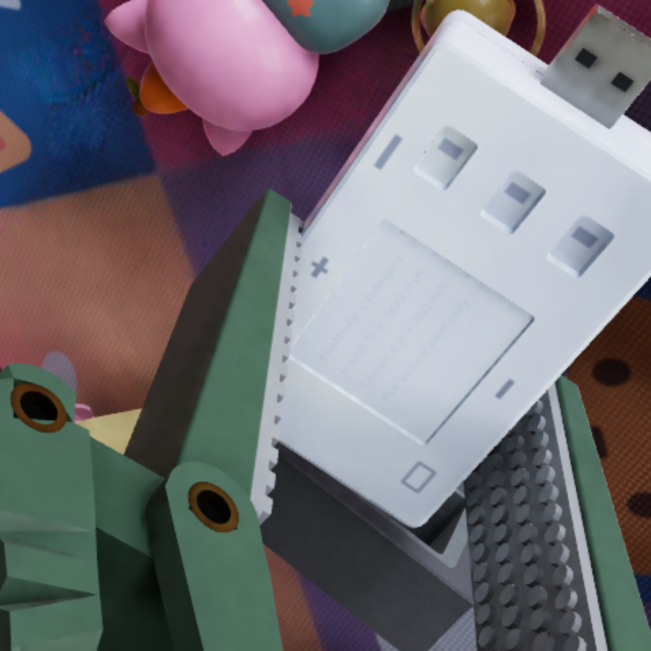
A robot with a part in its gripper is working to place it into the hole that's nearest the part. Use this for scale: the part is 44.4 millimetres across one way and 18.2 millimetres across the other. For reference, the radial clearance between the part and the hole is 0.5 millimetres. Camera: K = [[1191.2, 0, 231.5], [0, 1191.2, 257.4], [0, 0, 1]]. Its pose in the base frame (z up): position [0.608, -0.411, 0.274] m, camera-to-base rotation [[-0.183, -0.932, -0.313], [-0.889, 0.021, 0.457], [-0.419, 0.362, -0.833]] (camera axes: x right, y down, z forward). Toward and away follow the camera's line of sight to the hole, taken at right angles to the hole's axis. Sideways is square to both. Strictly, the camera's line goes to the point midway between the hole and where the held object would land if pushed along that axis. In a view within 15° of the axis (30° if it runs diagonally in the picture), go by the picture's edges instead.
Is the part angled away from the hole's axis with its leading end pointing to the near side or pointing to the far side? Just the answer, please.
near side

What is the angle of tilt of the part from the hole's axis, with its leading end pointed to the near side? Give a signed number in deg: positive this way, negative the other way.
2.0

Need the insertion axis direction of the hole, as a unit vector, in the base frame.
[-0.76, 0.65, 0.00]

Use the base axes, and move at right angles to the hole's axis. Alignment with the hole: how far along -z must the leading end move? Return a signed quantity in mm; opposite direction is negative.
23

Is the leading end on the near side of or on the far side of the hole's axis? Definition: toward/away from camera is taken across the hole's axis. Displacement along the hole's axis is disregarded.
near side

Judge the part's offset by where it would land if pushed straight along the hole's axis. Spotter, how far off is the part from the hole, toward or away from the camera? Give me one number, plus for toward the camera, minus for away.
+24 mm

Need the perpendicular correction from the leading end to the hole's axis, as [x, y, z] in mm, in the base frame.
[-6.2, -7.2, -23.4]

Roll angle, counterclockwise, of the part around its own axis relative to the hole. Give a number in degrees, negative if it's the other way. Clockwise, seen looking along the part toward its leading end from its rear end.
8.7

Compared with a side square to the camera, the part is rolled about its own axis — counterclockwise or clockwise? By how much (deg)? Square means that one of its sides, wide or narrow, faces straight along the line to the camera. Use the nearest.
9.6° counterclockwise

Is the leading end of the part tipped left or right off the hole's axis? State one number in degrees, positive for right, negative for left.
-1.0

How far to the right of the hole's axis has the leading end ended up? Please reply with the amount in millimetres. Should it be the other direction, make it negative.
-9

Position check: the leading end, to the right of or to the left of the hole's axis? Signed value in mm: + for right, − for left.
-9

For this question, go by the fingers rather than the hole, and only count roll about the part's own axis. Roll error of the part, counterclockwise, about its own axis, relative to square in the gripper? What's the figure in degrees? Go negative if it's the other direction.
-11.0
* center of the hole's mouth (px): (360, 455)
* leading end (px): (317, 432)
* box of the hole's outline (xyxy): [248, 363, 468, 556]
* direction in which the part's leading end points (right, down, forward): [-0.47, 0.72, 0.51]
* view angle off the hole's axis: 53.5°
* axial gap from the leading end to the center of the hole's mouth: 16 mm
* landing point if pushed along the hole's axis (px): (275, 487)
